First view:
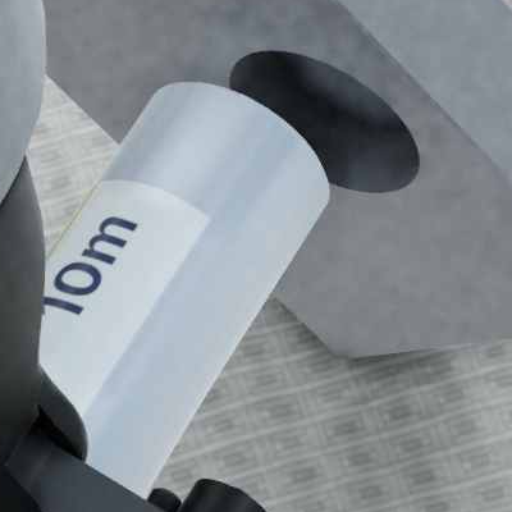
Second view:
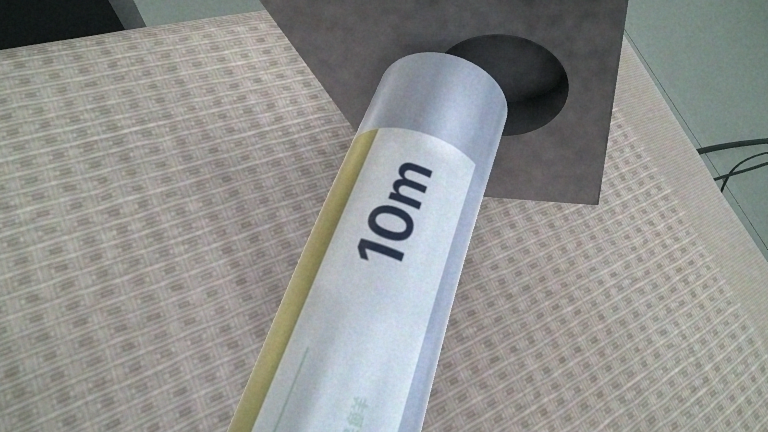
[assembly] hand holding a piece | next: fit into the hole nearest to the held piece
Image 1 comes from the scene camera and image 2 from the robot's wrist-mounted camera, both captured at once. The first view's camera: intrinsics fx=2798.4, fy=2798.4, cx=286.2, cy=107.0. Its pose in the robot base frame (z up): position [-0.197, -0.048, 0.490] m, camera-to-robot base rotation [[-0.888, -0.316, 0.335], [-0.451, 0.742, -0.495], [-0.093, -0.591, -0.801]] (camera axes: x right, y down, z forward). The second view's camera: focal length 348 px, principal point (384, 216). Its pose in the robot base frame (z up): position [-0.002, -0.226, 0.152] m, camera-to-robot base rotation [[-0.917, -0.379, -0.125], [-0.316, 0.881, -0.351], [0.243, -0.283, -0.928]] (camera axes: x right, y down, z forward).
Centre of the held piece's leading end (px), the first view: (242, 146)
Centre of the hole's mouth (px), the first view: (323, 123)
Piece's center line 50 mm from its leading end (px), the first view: (108, 356)
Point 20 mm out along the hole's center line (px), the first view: (274, 205)
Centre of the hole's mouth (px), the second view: (494, 93)
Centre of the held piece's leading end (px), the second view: (441, 103)
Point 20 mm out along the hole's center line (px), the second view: (479, 148)
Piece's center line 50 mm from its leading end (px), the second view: (385, 260)
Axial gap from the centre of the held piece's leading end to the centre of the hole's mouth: 8 mm
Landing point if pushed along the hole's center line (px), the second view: (448, 83)
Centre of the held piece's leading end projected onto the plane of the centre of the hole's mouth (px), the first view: (262, 114)

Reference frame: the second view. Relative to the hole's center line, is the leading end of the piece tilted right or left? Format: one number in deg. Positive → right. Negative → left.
1

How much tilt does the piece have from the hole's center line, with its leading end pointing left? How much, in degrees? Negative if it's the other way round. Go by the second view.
-1

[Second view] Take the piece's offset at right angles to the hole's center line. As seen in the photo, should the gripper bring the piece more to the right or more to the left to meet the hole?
It should bring it more to the right.

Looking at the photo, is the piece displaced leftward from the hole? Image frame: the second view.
Yes

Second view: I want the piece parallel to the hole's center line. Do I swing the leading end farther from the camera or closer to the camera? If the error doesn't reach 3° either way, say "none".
none

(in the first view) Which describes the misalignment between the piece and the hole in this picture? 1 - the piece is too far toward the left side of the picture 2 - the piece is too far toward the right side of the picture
1

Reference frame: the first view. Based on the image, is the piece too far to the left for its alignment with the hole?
Yes

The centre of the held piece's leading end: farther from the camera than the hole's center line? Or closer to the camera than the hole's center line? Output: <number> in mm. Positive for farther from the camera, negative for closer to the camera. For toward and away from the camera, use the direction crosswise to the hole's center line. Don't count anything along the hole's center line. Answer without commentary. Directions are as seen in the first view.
9

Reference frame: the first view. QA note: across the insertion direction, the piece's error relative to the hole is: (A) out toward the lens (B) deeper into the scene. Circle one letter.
B
